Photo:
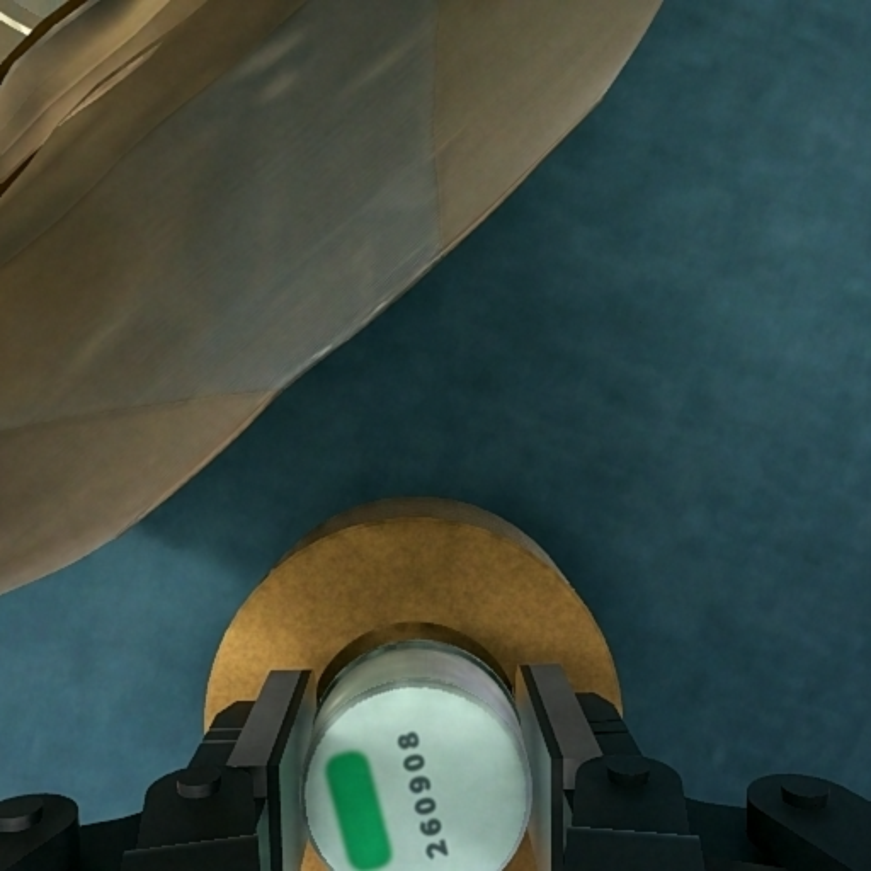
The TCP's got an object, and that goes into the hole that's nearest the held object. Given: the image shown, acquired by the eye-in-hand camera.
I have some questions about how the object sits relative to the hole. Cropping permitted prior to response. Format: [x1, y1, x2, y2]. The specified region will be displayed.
[200, 461, 610, 871]
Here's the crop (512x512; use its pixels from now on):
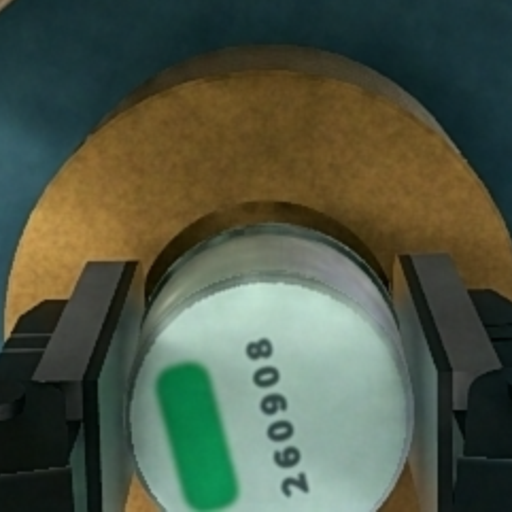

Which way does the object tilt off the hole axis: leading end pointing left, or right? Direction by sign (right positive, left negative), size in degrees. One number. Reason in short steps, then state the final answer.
Leading end at x=270, y=353
20 mm back along its center line: x=268, y=419
If it were straight, that would be at x=268, y=421
The difference has a component of 0.4 px right
At about 9.06 px/mm, that's 0.4 / 9.06 = 0.0 mm
Its back end leans asin(0.0 / 20) = 0° that way
Answer: 0

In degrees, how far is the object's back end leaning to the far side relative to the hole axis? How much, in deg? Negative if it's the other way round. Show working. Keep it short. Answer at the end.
If it were straight, the object would be seen about 21° from end-on
It's seen about 20° from end-on
Its back end leans 21 - 20 = 1° to the near side, so its leading end points to the far side
Answer: -1

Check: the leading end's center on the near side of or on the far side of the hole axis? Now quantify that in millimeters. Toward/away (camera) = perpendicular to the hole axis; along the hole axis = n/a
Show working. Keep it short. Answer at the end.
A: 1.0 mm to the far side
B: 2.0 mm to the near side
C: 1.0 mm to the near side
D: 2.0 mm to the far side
Leading end at x=270, y=353, hole at x=266, y=331
Gap along the axis ≈ 13.2 mm
Pushed straight in, it lands at x=271, y=317
Its miss has a component of 14.3 px to the near side
Scale that way ≈ 7.1 px/mm
Offset = 14.3 / 7.1 = 2.0 mm
Answer: B
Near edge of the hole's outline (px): x=270, y=200
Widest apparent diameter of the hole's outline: 265 px
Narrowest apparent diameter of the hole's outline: 258 px
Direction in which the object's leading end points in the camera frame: [-0.01, -0.04, 1.00]
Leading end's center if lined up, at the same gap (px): x=264, y=368
